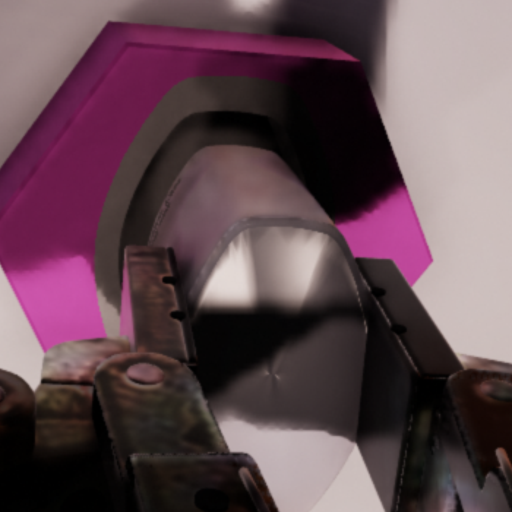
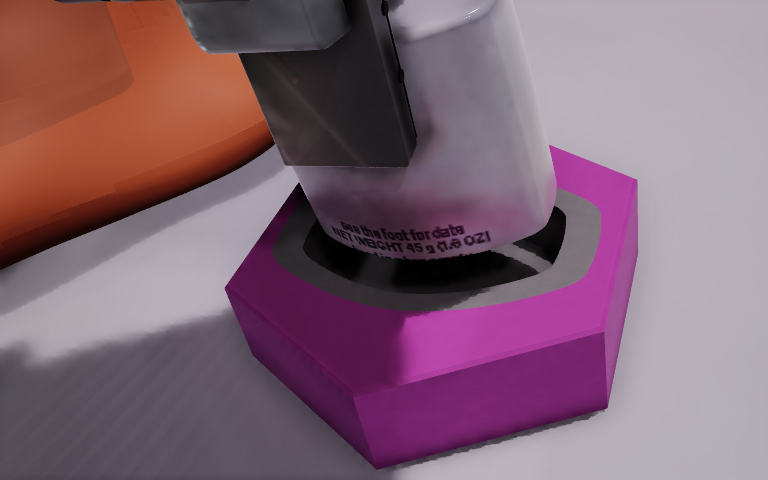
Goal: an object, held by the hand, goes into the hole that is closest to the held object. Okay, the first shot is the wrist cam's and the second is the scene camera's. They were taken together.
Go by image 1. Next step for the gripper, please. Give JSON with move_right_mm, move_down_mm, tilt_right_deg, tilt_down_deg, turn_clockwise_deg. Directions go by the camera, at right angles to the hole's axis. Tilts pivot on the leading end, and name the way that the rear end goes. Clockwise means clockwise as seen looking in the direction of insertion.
{"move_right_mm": -0.4, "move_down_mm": -1.9, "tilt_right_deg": 7, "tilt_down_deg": 5, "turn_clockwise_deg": 0}
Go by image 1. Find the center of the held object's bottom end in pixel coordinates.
(226, 272)
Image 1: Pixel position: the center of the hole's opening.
(215, 248)
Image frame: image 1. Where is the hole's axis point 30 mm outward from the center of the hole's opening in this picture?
(262, 320)
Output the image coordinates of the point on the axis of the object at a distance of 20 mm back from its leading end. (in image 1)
(243, 311)
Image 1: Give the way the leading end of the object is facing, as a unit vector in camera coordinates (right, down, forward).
[0.02, -0.18, 0.98]
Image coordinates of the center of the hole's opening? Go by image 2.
(431, 231)
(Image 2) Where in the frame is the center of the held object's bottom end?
(435, 203)
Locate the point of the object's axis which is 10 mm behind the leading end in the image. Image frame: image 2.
(421, 165)
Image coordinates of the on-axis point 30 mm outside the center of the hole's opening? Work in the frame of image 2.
(403, 99)
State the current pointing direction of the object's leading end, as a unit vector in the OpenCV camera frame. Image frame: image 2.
[0.31, 0.68, 0.66]
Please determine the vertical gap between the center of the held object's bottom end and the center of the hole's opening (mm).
6.6
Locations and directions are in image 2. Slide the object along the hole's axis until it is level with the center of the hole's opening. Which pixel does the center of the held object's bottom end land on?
(440, 230)
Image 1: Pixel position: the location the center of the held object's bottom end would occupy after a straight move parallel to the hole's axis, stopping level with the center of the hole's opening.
(217, 258)
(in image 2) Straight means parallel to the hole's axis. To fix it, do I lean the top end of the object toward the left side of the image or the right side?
Right side
